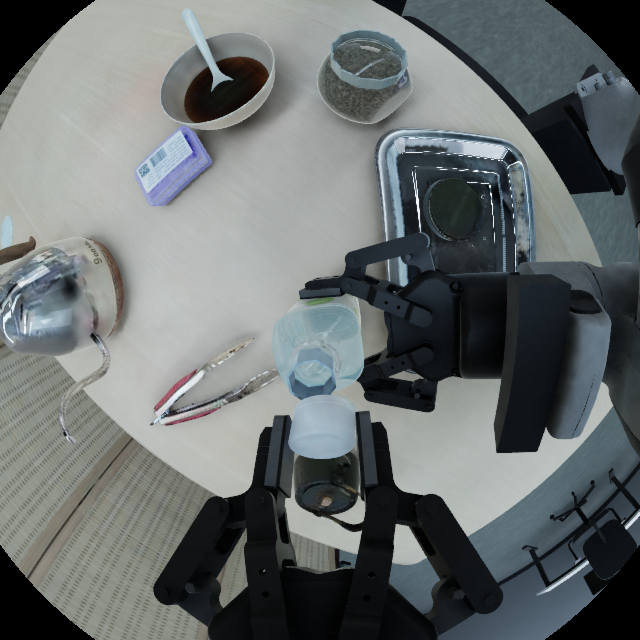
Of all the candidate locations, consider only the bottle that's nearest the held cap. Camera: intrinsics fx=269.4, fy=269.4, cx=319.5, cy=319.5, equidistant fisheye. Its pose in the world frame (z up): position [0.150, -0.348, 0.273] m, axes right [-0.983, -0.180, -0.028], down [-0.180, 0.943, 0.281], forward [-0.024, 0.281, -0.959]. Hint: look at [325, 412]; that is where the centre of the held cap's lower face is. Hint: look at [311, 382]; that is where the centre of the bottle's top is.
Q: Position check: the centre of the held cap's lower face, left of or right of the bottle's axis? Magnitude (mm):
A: Right, 8 mm

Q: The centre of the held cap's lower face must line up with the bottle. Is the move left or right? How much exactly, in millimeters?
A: Left, 8 mm

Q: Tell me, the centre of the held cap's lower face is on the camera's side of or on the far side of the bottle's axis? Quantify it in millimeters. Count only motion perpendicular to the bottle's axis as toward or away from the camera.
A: Far side, 10 mm

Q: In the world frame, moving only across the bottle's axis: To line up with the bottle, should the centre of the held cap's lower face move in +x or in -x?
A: +x

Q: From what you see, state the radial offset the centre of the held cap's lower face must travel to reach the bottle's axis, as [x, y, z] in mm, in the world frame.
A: [9.4, -9.4, 0.0]

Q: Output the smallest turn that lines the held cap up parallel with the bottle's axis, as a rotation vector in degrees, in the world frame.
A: [21, 4, 0]

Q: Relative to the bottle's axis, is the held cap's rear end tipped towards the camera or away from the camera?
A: Away

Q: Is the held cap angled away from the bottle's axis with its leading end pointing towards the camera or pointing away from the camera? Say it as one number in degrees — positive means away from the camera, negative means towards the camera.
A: -21.7
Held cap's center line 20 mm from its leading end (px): [324, 447]
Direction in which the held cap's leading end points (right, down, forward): [0.02, -0.62, 0.79]
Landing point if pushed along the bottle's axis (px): [325, 399]
